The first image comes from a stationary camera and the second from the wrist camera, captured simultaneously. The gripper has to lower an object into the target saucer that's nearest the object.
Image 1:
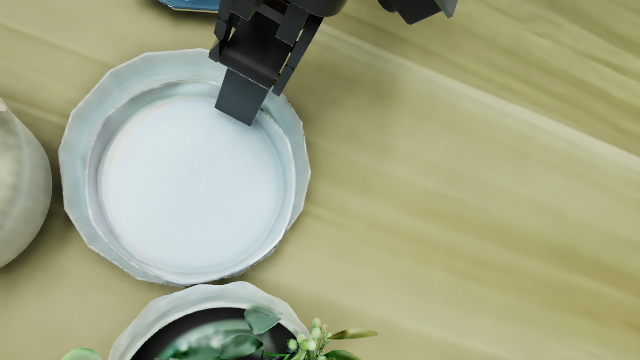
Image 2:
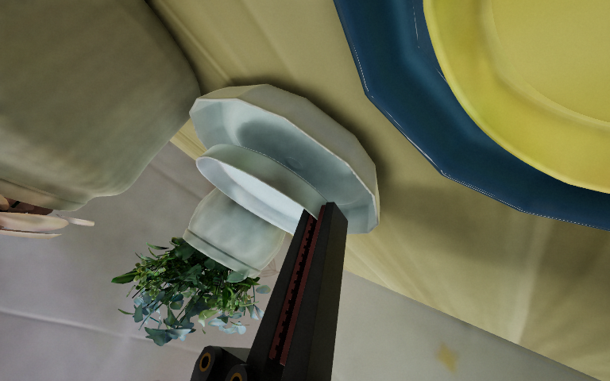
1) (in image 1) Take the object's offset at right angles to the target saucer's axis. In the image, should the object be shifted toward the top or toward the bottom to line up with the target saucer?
Toward the top
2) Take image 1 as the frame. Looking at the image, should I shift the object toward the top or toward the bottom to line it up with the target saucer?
Shift it toward the top of the image.
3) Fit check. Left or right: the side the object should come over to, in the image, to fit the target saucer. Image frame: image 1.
Left
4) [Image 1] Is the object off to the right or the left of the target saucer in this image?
The right
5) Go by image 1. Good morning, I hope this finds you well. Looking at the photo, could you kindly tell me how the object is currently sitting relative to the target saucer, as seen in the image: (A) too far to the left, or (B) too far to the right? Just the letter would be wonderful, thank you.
B
